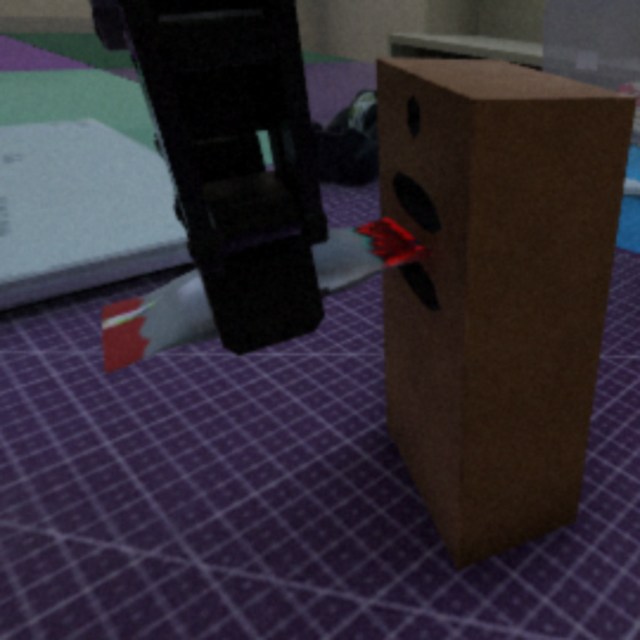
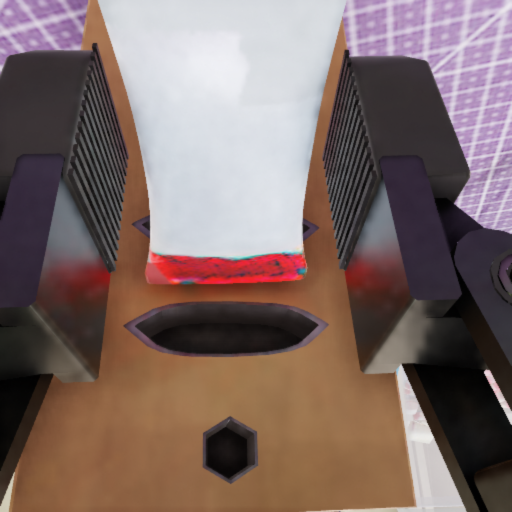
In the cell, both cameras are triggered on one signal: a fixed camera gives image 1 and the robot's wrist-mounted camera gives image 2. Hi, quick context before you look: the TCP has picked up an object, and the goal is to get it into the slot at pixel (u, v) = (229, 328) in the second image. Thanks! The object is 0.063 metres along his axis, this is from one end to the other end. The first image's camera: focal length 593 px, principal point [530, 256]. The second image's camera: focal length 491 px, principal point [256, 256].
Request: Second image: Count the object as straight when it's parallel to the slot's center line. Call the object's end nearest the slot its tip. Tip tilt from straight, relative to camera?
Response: 10° toward the camera.
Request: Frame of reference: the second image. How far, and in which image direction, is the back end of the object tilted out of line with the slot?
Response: 6° to the left
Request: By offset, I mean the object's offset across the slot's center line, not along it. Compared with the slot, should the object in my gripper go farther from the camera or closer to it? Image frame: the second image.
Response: It should go closer to the camera.
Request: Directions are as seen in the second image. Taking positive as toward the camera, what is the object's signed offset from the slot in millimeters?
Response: -8 mm
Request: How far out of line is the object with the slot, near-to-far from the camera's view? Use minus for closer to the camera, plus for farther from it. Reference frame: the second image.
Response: +8 mm
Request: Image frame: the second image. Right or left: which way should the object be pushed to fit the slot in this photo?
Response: It should be pushed to the right.
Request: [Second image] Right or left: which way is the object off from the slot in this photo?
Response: It's off to the left.
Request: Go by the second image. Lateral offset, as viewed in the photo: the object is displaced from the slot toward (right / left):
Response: Left
